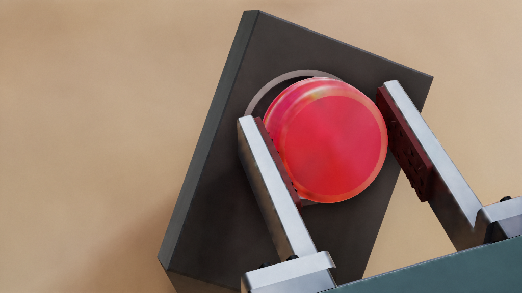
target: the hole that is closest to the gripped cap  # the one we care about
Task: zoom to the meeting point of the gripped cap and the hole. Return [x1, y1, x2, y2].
[170, 23, 440, 293]
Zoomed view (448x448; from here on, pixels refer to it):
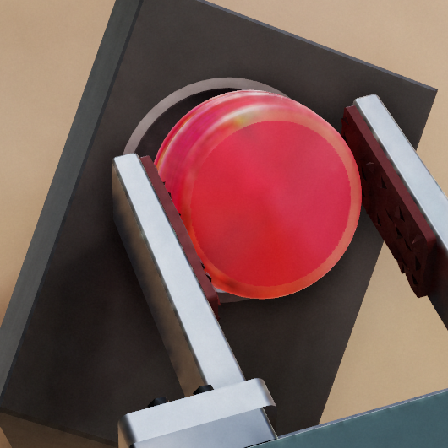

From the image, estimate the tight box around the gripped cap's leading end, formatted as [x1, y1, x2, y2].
[148, 90, 338, 285]

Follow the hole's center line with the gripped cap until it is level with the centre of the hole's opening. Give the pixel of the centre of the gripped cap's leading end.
[239, 187]

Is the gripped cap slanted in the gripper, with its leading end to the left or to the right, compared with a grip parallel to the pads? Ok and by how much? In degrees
0°

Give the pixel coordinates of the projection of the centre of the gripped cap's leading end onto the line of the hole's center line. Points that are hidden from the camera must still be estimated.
[231, 192]

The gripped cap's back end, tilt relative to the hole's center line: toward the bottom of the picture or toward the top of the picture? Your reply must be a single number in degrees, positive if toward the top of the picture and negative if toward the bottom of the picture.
-4

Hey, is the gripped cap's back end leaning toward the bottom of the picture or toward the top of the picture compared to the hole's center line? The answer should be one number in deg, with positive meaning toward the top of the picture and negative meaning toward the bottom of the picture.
-4

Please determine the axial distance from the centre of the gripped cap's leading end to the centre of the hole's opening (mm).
3.6 mm

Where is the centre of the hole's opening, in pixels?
[226, 190]

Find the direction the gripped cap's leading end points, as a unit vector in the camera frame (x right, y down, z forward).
[-0.26, -0.18, 0.95]

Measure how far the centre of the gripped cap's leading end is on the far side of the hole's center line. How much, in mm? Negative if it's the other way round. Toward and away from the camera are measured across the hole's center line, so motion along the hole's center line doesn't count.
2.4

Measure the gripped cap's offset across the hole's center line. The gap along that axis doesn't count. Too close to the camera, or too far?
Too far.

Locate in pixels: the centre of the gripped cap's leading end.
[244, 188]
